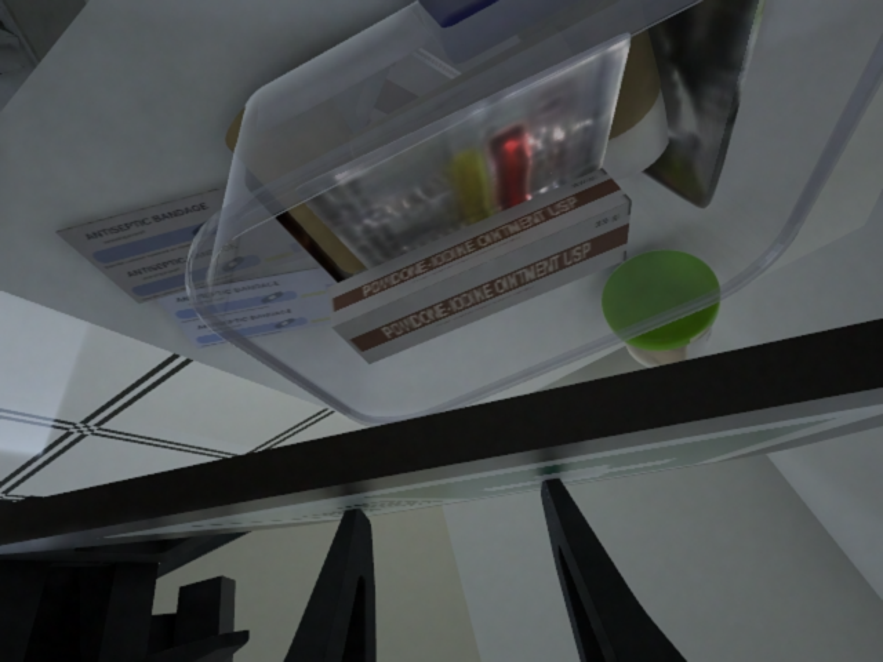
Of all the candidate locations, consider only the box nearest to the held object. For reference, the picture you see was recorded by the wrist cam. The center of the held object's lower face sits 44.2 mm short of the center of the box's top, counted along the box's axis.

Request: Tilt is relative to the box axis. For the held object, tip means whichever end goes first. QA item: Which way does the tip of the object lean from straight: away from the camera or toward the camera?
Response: The tip leans 9° toward the camera.
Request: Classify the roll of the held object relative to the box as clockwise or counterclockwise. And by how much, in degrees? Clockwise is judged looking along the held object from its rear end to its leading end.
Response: 1° counterclockwise
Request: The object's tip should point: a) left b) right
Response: a
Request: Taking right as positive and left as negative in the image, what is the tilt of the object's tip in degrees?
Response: 11°
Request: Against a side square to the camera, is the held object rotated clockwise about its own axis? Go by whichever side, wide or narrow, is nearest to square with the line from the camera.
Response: no
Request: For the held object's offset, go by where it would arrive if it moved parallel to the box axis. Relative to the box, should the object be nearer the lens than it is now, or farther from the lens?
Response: Nearer
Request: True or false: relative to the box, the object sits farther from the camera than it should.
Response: True
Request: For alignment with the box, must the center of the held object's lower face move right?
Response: yes
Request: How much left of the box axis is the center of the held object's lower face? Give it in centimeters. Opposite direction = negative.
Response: 4.44
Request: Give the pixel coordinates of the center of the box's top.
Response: (549, 280)
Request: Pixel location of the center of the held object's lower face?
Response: (465, 469)
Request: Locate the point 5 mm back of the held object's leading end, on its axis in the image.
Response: (468, 488)
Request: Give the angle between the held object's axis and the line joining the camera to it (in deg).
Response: 84
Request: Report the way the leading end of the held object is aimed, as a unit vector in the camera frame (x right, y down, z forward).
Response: [-0.13, -0.90, 0.43]
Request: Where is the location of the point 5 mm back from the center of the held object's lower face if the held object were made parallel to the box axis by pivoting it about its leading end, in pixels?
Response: (471, 487)
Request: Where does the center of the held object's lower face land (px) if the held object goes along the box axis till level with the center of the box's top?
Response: (427, 342)
